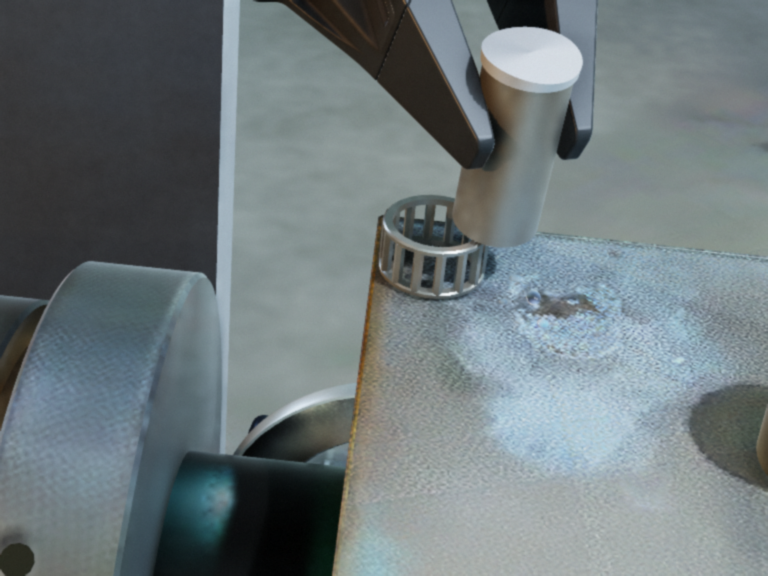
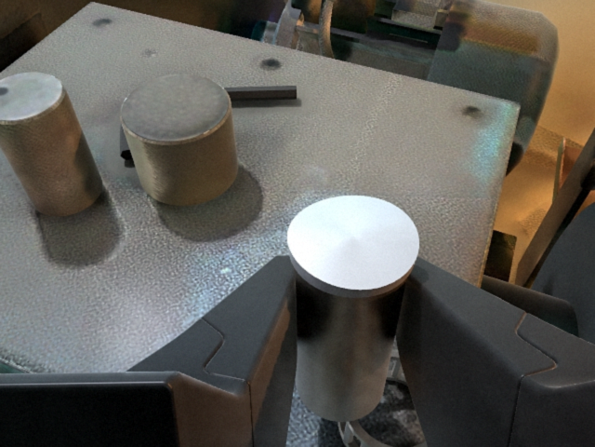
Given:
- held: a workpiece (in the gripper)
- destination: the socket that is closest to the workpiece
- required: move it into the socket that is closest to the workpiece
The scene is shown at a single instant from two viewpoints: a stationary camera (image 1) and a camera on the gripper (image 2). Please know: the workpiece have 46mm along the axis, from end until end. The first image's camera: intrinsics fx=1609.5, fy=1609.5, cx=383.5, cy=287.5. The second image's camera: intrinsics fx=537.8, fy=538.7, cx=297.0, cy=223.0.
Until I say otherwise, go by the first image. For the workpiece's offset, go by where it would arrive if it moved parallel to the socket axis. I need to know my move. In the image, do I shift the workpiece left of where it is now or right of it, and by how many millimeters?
Left of it, 13 mm

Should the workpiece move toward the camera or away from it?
toward

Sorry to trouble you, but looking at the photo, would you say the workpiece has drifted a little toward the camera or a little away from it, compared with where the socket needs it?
away

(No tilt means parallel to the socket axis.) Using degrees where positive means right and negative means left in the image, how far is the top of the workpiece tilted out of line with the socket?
3°

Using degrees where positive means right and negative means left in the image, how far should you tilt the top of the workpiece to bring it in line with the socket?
-3°

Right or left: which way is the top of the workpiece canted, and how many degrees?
Right, 3 degrees

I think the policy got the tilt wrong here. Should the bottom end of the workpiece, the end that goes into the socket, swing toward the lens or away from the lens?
toward

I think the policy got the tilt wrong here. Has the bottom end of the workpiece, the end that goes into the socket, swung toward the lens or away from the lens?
away
